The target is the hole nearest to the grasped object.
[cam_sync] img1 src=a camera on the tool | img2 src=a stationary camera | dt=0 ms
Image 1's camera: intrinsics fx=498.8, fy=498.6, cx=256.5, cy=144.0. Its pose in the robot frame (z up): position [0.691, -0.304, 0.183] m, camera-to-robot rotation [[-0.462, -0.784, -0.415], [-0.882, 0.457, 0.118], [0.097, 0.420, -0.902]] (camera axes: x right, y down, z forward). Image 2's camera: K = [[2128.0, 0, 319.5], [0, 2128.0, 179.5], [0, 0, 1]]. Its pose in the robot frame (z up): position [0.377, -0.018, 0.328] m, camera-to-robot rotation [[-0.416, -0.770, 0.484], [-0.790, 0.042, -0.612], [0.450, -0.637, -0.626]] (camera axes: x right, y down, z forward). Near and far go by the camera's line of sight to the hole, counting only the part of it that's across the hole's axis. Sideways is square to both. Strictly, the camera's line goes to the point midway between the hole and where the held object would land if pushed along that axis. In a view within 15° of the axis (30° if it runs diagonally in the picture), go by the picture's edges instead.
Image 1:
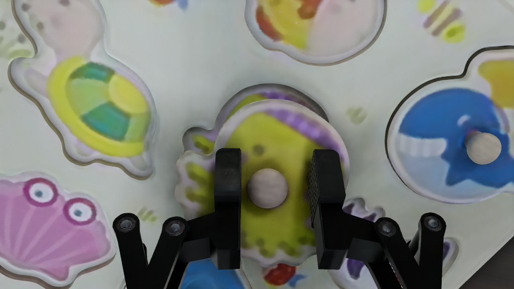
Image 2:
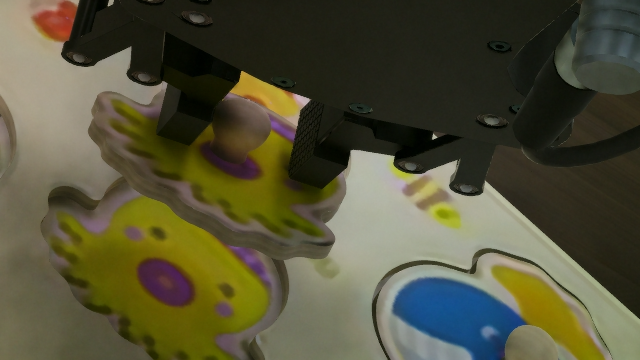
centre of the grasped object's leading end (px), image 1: (264, 187)
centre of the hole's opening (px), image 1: (260, 157)
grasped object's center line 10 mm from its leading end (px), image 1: (266, 196)
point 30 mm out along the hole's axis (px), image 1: (269, 196)
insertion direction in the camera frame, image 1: [-0.10, -0.42, 0.90]
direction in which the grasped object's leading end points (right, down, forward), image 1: [-0.05, -0.20, 0.98]
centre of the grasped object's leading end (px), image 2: (221, 172)
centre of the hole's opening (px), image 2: (171, 268)
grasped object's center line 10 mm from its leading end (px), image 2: (239, 134)
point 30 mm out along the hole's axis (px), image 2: (229, 182)
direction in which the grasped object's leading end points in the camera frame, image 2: [-0.40, 0.79, 0.46]
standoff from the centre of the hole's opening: 29 mm
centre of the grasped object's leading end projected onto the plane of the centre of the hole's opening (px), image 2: (166, 255)
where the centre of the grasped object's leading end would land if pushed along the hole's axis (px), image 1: (256, 150)
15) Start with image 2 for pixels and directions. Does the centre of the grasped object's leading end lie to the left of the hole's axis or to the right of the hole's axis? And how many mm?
left, 3 mm
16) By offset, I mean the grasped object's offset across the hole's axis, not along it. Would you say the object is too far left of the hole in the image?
Yes
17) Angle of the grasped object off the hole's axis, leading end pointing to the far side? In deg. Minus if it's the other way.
-11.5
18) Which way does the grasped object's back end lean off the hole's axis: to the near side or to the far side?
far side
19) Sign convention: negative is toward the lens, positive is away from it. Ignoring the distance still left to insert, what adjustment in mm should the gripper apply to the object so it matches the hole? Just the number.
-2
